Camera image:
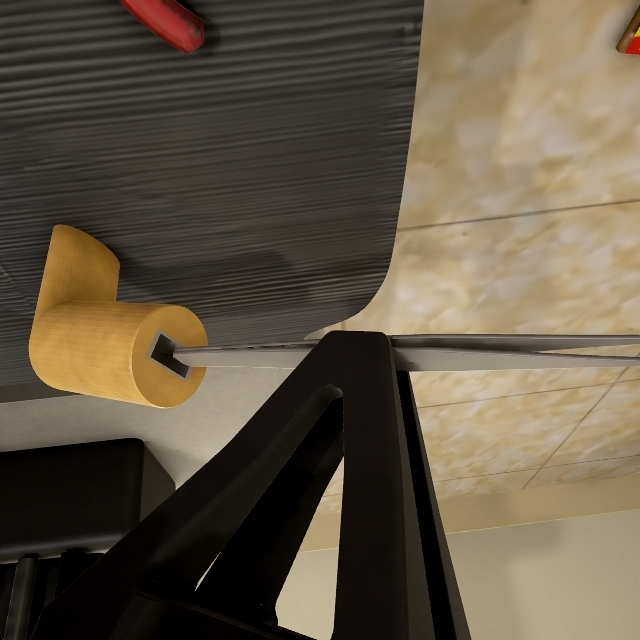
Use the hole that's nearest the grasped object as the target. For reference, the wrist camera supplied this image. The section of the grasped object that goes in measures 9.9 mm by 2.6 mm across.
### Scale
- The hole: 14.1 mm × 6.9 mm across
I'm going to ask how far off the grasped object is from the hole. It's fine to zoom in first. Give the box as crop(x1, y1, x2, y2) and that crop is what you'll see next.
crop(100, 250, 310, 460)
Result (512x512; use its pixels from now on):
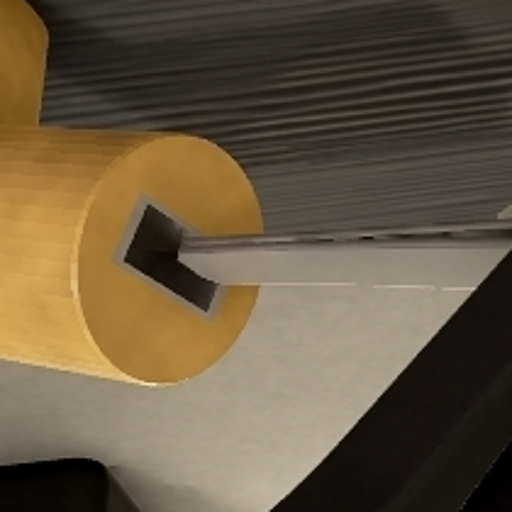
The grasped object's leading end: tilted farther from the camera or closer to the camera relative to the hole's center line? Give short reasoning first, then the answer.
If it were straight, the grasped object would be seen about 45° from end-on
It's seen about 47° from end-on
Its tail end leans 47 - 45 = 2° farther from the camera, so its leading end points closer to the camera
Answer: closer
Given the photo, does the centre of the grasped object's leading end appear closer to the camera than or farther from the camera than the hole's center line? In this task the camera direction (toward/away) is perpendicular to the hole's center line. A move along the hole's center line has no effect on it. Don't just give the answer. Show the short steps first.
Leading end at x=192, y=261, hole at x=178, y=259
Gap along the axis ≈ 0.6 mm
Pushed straight in, it lands at x=188, y=260
Its miss has a component of 10.5 px farther from the camera
Scale that way ≈ 6.62 px/mm
Offset = 10.5 / 6.62 = 1.6 mm
Answer: farther
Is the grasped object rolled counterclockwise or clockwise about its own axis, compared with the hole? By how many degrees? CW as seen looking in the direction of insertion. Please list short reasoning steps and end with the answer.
Across its leading end, its midline runs from x=189, y=268 to x=195, y=253
Matched to the hole, that would run from x=190, y=268 to x=195, y=253
So it's rolled about 2° clockwise
Answer: 2 degrees clockwise
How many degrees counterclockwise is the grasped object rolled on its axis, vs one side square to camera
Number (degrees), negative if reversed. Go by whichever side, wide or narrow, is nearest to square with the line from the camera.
-27
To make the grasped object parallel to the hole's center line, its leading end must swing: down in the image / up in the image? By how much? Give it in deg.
6 degrees up
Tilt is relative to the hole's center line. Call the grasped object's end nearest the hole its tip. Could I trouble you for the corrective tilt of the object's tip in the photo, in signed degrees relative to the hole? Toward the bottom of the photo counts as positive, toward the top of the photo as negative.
-6°
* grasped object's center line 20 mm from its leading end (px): x=337, y=258
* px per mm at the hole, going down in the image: 9.0
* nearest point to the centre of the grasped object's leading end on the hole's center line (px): x=182, y=259
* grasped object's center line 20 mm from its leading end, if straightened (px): x=330, y=276
